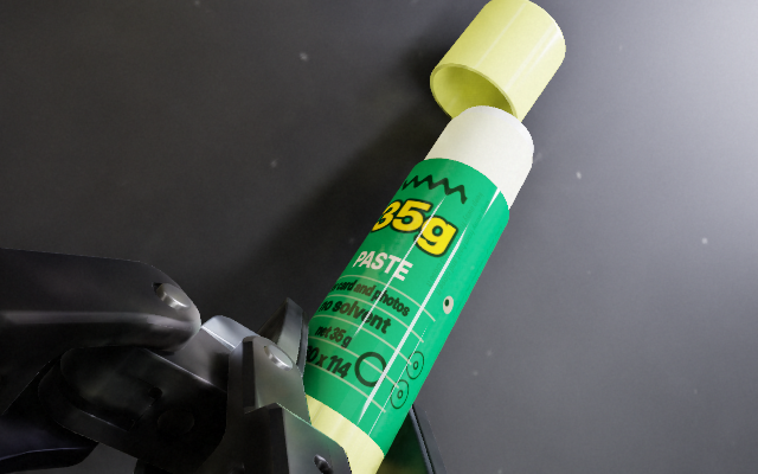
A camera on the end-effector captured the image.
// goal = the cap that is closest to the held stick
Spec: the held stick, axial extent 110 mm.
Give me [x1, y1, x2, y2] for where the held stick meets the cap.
[230, 40, 650, 460]
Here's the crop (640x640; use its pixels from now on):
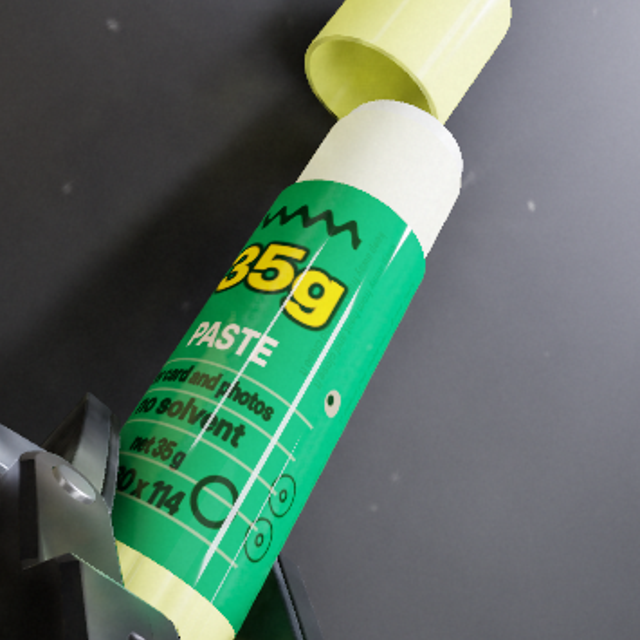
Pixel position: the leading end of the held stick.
(401, 150)
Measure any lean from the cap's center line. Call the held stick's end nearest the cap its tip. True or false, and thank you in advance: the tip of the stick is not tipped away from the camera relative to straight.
False
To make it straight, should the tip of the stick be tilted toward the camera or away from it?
The tip should be tilted 12.5° toward the camera.
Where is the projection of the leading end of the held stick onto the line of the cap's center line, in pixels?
(352, 117)
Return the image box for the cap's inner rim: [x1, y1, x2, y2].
[309, 40, 431, 146]
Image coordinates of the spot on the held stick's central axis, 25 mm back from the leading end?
(347, 241)
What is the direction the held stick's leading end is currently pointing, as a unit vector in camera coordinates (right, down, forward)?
[0.48, -0.73, 0.48]
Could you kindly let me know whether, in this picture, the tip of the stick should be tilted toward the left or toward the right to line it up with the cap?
The tip should be tilted toward the right.
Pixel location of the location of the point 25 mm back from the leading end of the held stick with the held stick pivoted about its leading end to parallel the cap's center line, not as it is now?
(331, 248)
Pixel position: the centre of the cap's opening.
(368, 95)
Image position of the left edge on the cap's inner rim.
(311, 54)
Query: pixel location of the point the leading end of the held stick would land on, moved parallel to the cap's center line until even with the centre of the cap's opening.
(417, 128)
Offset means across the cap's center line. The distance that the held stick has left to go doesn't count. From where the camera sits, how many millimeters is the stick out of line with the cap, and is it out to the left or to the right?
11.4 mm, to the right
